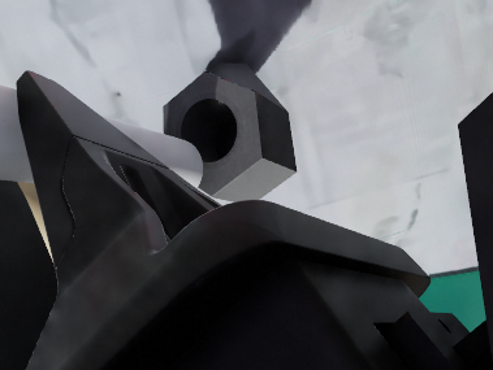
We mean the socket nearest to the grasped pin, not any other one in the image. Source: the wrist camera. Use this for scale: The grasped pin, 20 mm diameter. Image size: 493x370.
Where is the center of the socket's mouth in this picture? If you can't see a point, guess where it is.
[207, 129]
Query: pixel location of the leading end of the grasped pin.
[178, 168]
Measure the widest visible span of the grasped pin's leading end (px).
59 px
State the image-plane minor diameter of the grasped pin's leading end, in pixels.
48 px
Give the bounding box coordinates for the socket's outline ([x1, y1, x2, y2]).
[180, 98, 236, 162]
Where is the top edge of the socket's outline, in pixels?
[215, 99]
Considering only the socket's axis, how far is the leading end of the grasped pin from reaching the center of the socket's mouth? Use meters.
0.0032 m
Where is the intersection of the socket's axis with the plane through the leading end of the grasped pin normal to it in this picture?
[203, 127]
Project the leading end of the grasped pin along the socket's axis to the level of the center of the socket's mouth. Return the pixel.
[183, 169]
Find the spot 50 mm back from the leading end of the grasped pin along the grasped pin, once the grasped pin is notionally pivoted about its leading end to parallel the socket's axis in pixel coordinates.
[89, 143]
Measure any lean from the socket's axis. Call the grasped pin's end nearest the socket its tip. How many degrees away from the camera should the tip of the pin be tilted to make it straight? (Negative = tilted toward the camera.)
-2°
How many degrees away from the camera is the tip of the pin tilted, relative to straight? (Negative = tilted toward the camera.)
2°
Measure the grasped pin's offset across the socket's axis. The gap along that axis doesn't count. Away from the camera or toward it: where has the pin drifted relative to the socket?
Away from it
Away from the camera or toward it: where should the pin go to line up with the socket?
Toward it
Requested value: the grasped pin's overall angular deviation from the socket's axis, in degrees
3 degrees
